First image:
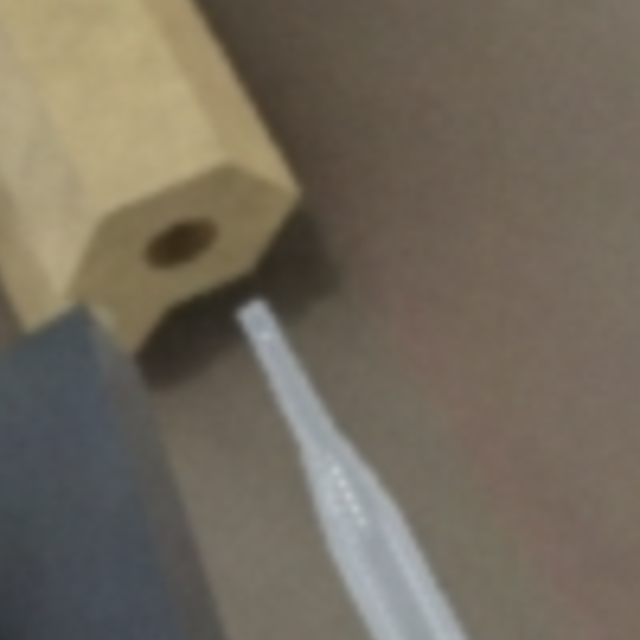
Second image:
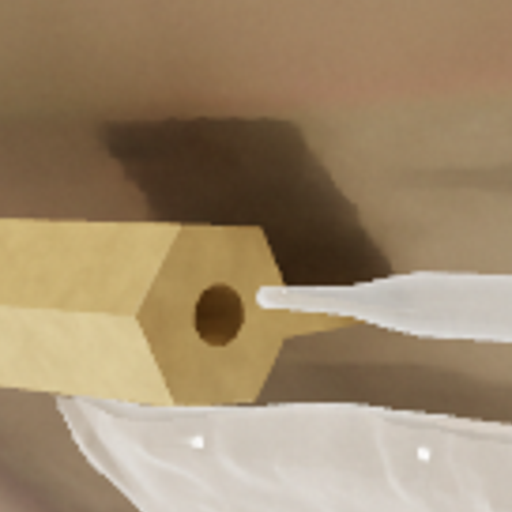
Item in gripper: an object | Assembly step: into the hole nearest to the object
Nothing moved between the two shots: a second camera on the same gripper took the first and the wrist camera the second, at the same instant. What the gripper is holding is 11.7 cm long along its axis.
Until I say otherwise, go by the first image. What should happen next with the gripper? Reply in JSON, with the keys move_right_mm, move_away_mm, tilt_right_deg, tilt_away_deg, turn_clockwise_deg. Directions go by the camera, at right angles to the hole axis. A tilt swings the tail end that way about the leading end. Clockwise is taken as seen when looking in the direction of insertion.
{"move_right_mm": -3.1, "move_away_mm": -0.3, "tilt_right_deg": 0, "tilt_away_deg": -1, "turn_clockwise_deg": 0}

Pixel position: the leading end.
[251, 310]

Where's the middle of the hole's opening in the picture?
[180, 244]

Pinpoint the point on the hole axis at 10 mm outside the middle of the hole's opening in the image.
[220, 321]

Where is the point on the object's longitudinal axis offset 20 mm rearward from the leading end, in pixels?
[338, 479]

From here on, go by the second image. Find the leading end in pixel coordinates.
[265, 296]

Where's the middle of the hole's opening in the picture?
[219, 315]

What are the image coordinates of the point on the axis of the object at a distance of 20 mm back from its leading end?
[386, 302]

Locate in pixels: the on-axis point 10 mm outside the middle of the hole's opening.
[273, 319]

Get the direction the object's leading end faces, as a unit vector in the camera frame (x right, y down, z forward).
[-0.79, 0.00, 0.62]

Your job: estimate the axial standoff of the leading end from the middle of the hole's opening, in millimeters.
10.3

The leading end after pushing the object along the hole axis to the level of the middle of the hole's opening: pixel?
[209, 293]

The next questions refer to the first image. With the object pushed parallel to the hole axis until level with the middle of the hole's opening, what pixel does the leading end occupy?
[210, 231]
